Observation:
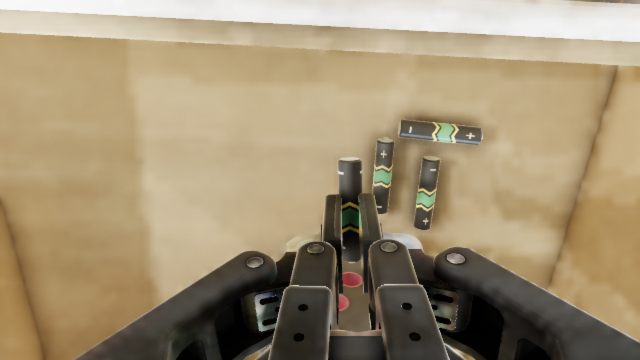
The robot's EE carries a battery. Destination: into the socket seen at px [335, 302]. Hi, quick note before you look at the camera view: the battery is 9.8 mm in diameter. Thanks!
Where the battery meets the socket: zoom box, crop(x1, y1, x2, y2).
crop(250, 160, 450, 360)
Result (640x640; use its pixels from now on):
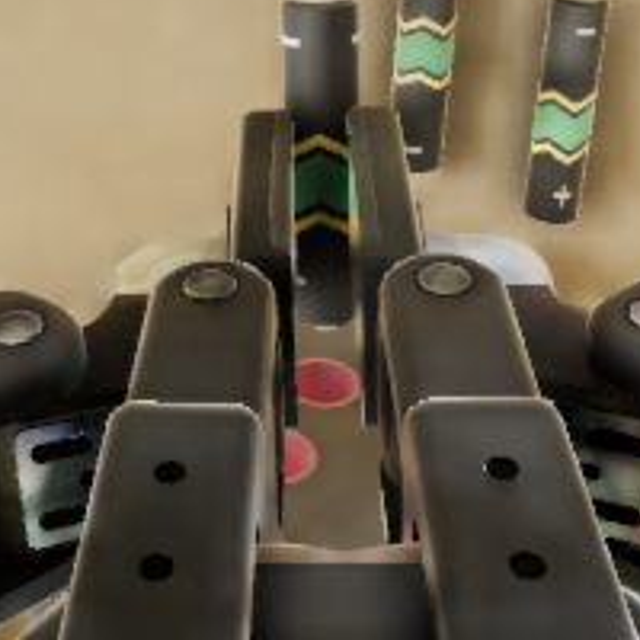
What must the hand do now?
Tilt the battery's tail end 5° right and 10° towards the camera, pivoting on its leading end. Move the battery 5.7 mm left and 5.5 mm away from the camera. Then guide it straight in.
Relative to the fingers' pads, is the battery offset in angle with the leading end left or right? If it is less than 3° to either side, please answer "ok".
ok
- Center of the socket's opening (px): (273, 454)
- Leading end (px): (325, 324)
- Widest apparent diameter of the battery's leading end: 65 px
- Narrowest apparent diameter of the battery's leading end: 26 px
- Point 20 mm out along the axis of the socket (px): (281, 335)
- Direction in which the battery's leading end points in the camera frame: [0.04, 0.98, 0.21]
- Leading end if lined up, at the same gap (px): (284, 298)
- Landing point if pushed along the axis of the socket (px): (312, 484)
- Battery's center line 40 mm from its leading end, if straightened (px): (349, 39)
